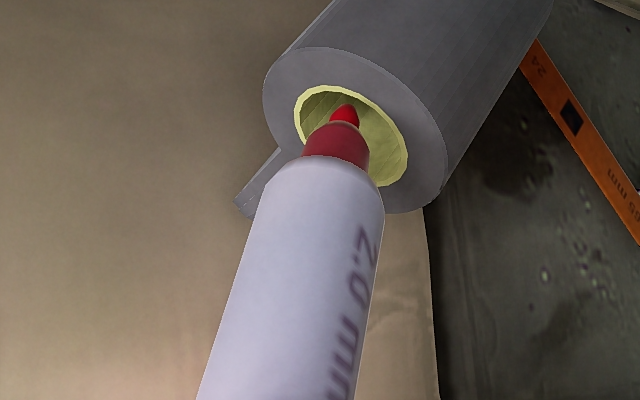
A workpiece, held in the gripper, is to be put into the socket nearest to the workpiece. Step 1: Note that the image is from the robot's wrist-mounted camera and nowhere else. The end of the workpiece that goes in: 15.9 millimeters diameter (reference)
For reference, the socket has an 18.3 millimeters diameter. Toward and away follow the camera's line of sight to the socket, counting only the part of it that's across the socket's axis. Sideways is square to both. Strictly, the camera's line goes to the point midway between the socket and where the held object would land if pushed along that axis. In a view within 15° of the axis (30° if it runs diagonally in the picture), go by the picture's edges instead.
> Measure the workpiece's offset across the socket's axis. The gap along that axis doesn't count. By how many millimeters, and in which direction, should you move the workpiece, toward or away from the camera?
9.6 mm away from the camera
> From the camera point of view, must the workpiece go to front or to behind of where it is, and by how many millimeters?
To behind, 9.6 mm
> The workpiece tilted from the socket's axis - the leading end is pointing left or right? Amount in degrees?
Left, 17 degrees
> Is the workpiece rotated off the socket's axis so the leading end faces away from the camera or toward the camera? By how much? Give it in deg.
Away, 11 degrees
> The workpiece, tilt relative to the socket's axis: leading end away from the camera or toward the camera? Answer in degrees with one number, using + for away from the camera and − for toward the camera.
11
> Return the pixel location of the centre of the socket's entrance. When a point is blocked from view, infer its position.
[349, 138]
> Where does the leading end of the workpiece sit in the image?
[347, 108]
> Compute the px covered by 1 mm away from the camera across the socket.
3.9
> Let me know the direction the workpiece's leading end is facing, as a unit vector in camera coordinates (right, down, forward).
[0.19, -0.74, 0.65]
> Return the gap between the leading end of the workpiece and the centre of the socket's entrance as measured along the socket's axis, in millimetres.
3.3 mm
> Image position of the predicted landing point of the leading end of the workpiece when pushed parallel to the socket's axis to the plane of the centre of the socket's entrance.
[358, 94]
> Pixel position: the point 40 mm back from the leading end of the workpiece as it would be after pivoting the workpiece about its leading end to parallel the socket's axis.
[181, 317]
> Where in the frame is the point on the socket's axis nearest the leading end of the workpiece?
[338, 151]
